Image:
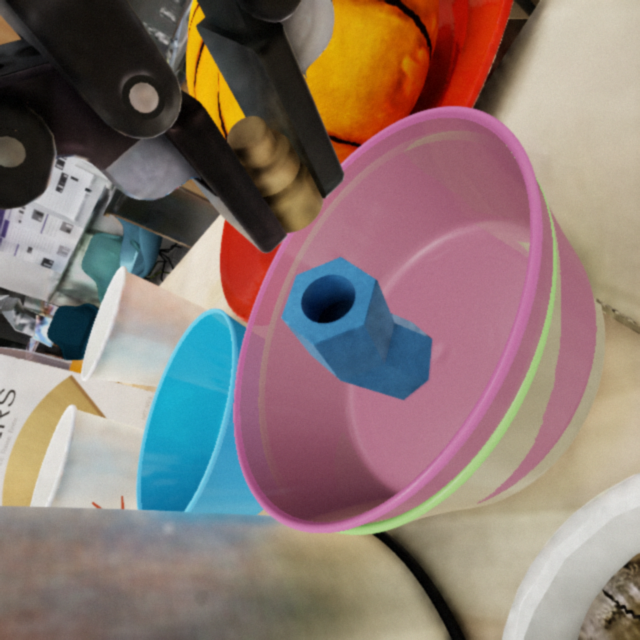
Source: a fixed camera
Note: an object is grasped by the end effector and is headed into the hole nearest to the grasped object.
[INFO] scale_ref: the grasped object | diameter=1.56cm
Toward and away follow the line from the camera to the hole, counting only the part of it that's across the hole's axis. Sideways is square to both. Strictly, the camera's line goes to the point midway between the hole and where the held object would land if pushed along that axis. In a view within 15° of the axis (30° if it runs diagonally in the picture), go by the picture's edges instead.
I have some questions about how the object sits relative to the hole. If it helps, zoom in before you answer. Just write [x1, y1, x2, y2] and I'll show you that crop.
[140, 100, 430, 390]
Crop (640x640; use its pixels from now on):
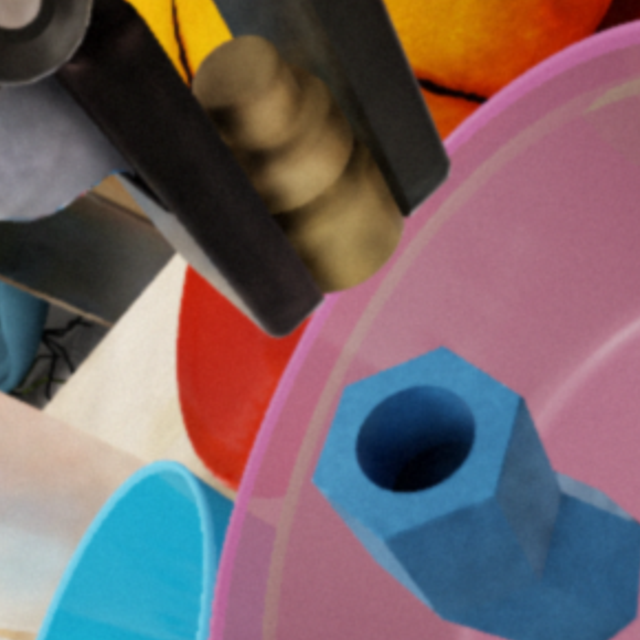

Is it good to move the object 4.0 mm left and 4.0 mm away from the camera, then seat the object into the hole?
No. That move goes the wrong way. Tilt the object's back end 3 degrees right and 5 degrees away from the camera, pivoting on its leading end. Move the object 4.0 mm left and 4.0 mm toward the camera. Then slide it straight in.
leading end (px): (338, 235)
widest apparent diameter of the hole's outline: 126 px
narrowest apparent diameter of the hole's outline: 100 px
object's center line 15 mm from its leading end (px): (279, 140)
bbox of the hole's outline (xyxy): [356, 385, 475, 492]
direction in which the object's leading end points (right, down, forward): [0.33, 0.40, 0.86]
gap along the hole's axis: 32.3 mm
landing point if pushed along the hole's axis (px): (429, 401)
